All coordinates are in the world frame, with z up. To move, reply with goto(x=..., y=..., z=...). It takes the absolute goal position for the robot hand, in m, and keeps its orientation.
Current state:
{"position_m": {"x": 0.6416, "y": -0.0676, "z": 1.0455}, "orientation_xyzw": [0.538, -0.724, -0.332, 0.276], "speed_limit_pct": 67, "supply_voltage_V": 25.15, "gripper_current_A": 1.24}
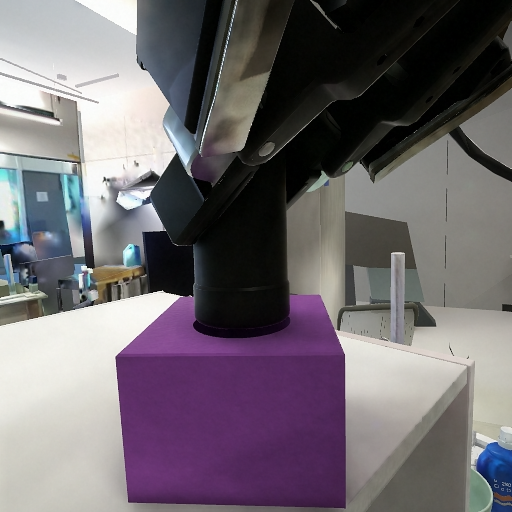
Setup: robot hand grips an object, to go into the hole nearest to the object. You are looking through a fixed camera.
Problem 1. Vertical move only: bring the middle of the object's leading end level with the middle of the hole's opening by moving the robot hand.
goto(x=0.6416, y=-0.0676, z=1.0445)
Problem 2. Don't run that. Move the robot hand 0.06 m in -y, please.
goto(x=0.6416, y=-0.1276, z=1.0455)
